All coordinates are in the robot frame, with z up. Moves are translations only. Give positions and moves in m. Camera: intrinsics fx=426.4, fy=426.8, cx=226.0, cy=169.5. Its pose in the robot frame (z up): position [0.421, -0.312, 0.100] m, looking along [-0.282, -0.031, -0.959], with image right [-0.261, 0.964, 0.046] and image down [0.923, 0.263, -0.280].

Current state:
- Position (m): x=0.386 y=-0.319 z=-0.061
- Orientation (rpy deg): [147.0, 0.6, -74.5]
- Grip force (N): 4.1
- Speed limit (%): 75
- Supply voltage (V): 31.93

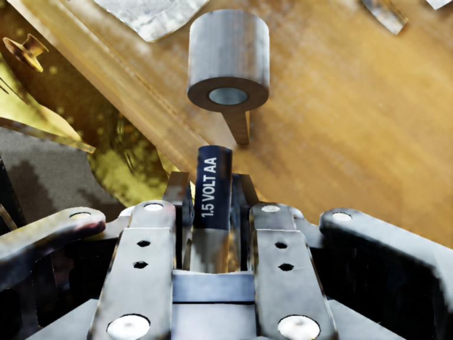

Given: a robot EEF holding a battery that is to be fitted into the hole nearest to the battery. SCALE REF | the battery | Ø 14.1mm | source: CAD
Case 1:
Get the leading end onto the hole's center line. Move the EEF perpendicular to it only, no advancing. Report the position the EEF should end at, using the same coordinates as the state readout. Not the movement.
x=0.385 y=-0.315 z=-0.058
